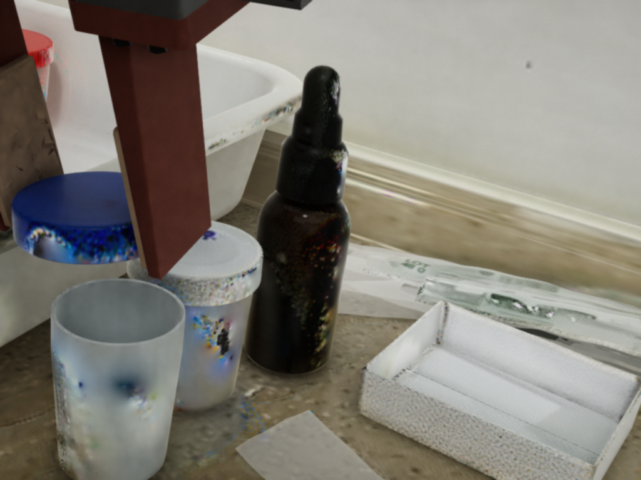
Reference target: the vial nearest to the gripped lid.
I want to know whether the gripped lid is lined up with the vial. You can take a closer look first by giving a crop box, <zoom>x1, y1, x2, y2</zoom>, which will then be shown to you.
<zoom>0, 130, 310, 440</zoom>
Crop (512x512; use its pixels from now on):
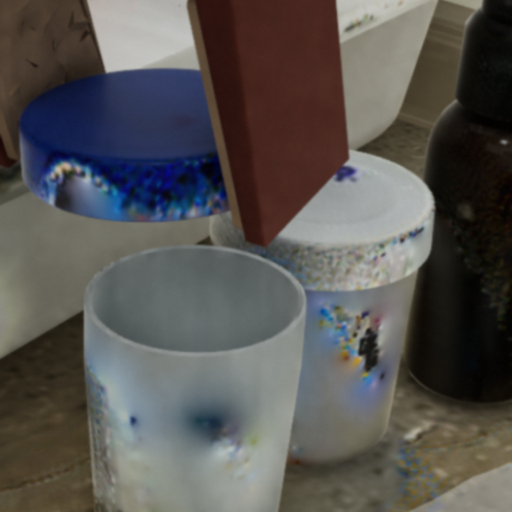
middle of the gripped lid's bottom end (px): x=159, y=167
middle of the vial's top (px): x=197, y=295
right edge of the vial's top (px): x=307, y=297
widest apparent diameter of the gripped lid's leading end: 268 px
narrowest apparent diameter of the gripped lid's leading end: 103 px
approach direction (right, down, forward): [-0.13, 0.90, 0.42]
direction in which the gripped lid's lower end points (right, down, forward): [-0.06, 0.91, 0.40]
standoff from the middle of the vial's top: 27.0 mm
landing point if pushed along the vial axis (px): x=154, y=317
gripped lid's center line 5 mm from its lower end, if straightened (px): x=160, y=137
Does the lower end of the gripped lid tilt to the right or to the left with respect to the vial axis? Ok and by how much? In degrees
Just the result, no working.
4.0° right
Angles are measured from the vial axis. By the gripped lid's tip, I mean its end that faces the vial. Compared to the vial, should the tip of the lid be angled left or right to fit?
Left.
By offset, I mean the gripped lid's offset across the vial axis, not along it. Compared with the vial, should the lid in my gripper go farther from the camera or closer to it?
It should go farther from the camera.
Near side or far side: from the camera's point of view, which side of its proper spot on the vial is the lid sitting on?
Near side
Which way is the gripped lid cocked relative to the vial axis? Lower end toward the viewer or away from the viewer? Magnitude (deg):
2.3° toward
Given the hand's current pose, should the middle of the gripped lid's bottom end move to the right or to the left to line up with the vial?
right
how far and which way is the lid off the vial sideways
6.7 mm left
